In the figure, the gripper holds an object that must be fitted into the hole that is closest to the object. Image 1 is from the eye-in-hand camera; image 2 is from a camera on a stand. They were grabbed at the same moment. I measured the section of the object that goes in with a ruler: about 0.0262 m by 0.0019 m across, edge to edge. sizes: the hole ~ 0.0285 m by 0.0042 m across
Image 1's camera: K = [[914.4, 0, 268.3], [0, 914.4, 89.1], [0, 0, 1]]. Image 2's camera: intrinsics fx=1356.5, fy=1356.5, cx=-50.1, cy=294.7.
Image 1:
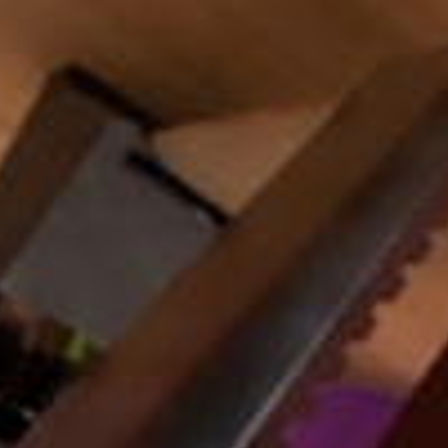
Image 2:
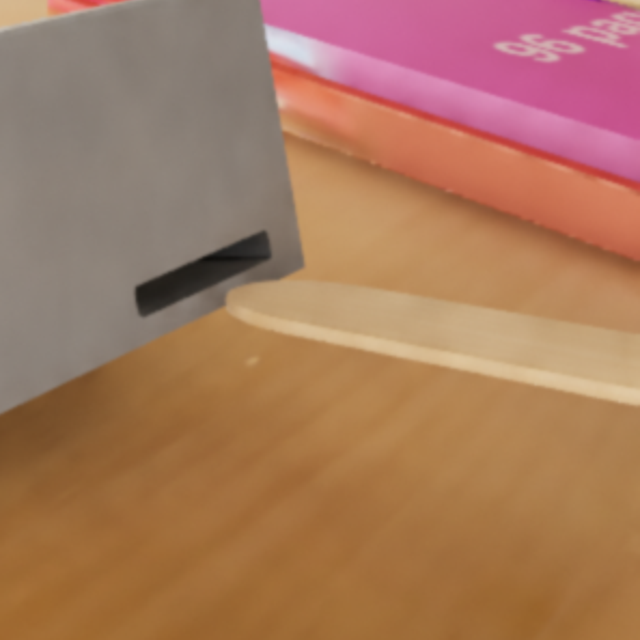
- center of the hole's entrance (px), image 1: [177, 190]
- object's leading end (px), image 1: [184, 176]
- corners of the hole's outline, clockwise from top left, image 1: [130, 148], [232, 213], [222, 229], [119, 165]
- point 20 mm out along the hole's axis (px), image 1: [211, 217]
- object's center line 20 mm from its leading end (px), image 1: [219, 176]
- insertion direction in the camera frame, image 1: [-0.41, -0.16, 0.90]
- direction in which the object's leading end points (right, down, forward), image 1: [-0.42, 0.09, 0.90]
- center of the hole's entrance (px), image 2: [206, 271]
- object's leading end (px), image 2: [238, 291]
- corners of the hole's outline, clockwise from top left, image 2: [133, 287], [267, 228], [272, 258], [139, 319]
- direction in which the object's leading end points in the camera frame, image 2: [-0.78, -0.17, 0.61]
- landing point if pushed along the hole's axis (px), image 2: [219, 291]
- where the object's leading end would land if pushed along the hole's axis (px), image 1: [179, 173]
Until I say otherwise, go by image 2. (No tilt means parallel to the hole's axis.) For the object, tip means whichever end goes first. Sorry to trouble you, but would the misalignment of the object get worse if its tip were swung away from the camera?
No
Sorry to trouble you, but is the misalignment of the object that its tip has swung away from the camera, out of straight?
No
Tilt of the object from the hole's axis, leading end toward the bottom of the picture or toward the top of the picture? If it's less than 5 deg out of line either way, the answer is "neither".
up
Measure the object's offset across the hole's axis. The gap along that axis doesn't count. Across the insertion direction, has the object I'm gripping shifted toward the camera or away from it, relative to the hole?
It has shifted away from the camera.
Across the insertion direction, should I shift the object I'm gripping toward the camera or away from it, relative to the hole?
I should shift it toward the camera.
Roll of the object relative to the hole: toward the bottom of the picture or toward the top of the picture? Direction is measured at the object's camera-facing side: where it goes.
up
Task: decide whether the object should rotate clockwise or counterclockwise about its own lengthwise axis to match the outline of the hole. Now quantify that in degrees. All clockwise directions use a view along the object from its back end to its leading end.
counterclockwise, 9 deg
